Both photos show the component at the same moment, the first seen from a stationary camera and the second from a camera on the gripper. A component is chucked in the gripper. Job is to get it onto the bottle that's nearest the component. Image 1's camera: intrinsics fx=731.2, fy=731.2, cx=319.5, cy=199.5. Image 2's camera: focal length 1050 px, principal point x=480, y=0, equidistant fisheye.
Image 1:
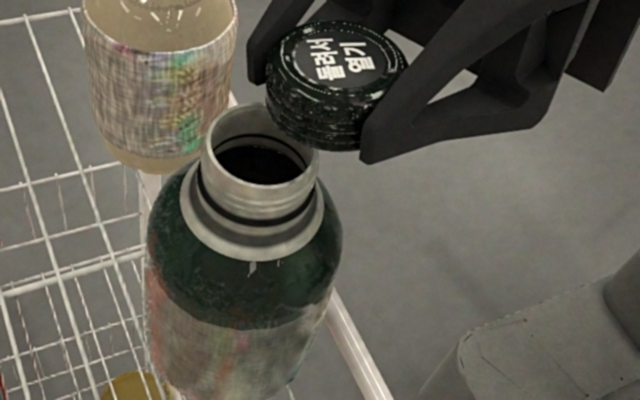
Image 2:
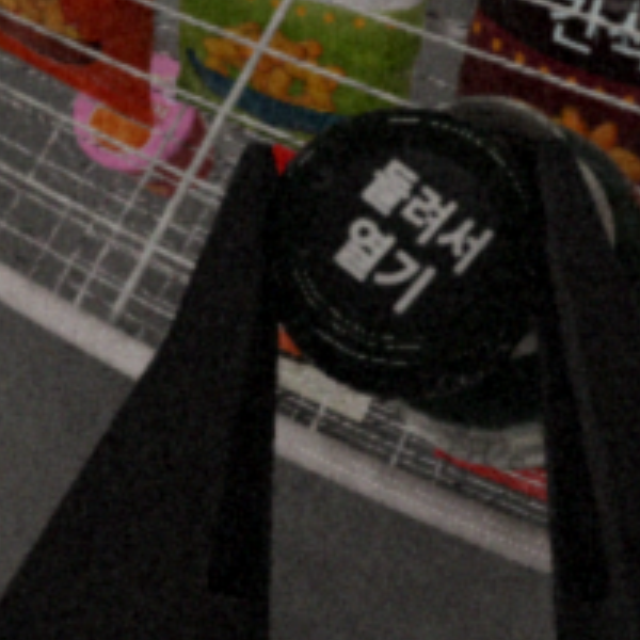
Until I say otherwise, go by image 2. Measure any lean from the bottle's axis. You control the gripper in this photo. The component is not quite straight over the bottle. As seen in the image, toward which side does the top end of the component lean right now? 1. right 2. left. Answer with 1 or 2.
1
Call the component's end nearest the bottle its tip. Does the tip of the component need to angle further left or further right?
Further right
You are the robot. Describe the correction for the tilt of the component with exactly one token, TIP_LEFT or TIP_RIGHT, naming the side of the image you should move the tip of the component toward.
TIP_RIGHT
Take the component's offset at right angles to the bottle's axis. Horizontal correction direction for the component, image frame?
right
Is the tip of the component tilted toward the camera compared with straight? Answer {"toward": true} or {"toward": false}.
{"toward": false}
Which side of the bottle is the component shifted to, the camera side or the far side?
The camera side, 12.6 mm.
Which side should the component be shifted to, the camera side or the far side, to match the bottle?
The far side, 12.6 mm.
